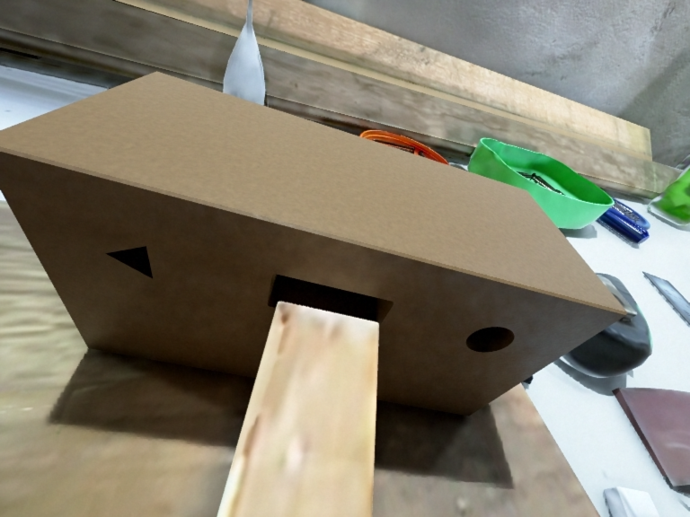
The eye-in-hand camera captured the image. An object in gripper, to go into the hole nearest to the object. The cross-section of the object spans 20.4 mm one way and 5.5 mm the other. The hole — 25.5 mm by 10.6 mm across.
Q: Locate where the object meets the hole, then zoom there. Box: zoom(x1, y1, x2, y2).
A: zoom(140, 217, 440, 517)
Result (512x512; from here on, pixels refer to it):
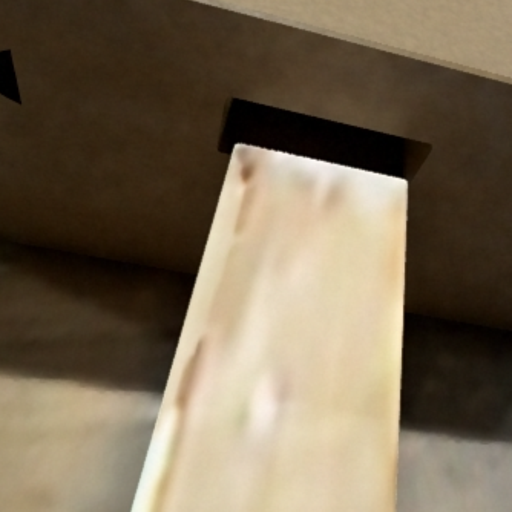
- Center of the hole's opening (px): [322, 148]
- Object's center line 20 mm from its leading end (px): [289, 363]
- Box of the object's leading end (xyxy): [231, 140, 409, 197]
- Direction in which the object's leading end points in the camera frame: [0.10, -0.78, 0.62]
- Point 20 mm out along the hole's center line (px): [304, 313]
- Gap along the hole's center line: 3.8 mm
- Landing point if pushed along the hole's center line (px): [322, 145]

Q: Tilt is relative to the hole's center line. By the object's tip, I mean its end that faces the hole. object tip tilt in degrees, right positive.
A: 2

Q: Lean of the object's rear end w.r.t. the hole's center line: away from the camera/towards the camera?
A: Away

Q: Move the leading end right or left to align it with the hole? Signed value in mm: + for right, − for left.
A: +0.1
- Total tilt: 10°
